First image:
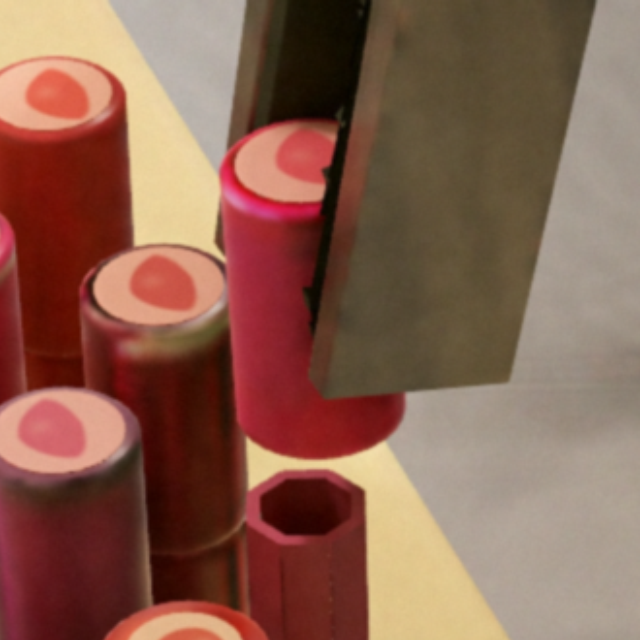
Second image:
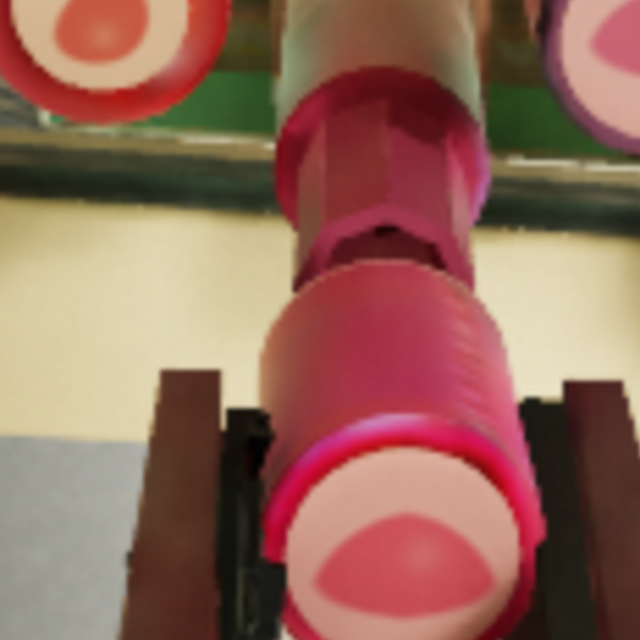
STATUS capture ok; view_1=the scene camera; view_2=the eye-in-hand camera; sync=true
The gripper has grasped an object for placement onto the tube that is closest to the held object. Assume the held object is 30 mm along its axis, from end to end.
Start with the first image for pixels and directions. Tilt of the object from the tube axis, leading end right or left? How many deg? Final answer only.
right, 1°
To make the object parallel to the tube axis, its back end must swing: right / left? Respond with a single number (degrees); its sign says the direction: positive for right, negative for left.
1
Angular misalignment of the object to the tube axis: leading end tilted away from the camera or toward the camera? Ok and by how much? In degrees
toward, 1°
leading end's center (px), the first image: (321, 411)
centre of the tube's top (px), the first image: (305, 506)
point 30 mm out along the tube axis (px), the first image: (295, 267)
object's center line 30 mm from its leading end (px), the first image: (305, 163)
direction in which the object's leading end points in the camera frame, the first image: [0.08, 0.80, 0.60]
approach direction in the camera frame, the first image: [0.06, 0.78, 0.62]
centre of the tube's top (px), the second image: (386, 289)
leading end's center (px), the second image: (383, 375)
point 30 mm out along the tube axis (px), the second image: (390, 452)
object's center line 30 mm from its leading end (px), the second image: (402, 556)
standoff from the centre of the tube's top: 11.5 mm
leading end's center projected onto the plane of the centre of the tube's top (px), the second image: (382, 317)
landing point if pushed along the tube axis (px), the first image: (324, 501)
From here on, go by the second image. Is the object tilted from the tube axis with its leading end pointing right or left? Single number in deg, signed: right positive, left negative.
-2
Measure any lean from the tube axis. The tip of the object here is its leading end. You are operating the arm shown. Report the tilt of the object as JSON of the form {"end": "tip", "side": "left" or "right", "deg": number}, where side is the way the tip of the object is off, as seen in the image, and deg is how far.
{"end": "tip", "side": "left", "deg": 2}
